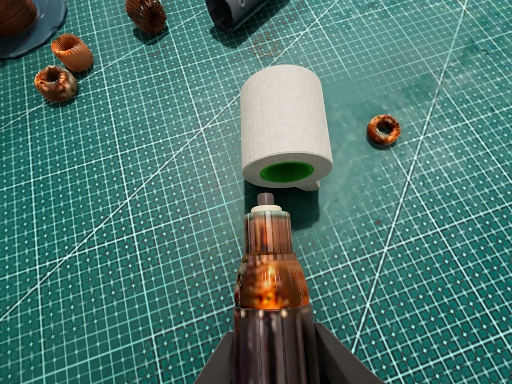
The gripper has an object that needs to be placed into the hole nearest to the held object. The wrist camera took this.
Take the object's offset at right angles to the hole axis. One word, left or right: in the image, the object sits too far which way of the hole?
left
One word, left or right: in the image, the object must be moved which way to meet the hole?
right
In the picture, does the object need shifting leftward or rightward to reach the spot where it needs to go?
It needs shifting rightward.
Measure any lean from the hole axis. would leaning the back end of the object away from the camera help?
no
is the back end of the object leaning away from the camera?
yes
